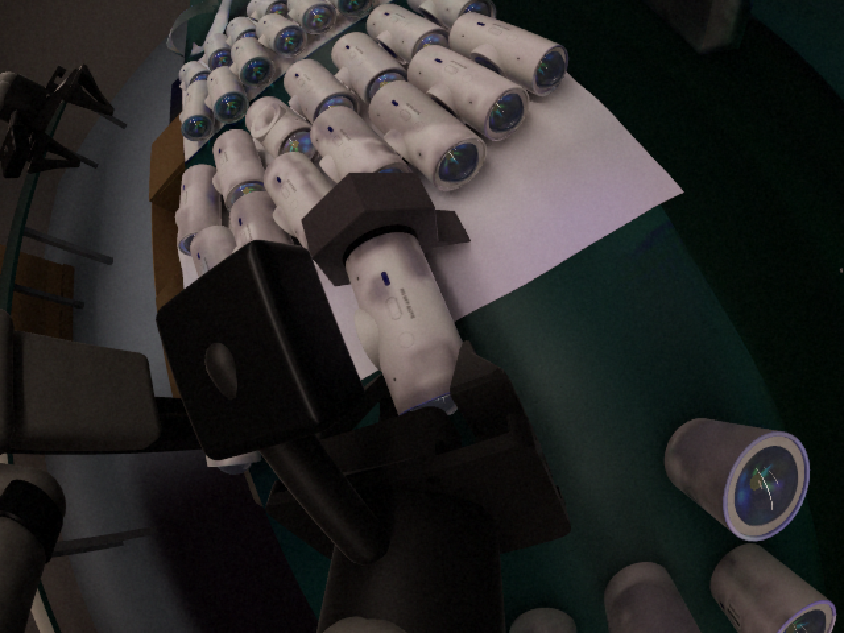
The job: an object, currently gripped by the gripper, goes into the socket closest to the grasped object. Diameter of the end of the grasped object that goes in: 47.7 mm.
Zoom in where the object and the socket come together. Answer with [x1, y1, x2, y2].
[260, 160, 520, 420]
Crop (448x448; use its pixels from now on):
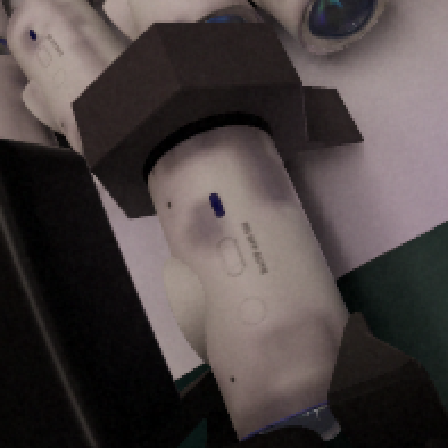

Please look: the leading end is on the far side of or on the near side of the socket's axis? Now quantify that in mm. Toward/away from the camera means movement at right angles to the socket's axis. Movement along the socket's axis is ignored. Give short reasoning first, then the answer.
Leading end at (210, 163), socket at (208, 156)
Gap along the axis ≈ 0.8 mm
Pushed straight in, it lands at (209, 162)
Its miss has a component of 5.8 px to the far side
Scale that way ≈ 1.39 px/mm
Offset = 5.8 / 1.39 = 4.2 mm
So: Far side, 4.2 mm

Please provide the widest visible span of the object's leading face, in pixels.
132 px

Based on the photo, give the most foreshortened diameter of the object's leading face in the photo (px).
63 px

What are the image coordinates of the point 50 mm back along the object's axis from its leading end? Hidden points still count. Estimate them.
(259, 287)

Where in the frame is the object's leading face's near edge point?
(197, 132)

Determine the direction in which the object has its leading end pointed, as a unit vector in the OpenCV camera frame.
[-0.36, -0.88, 0.30]

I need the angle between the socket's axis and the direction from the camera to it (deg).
60 deg

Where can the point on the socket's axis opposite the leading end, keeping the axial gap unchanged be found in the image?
(208, 158)

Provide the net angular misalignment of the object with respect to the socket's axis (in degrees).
1 deg
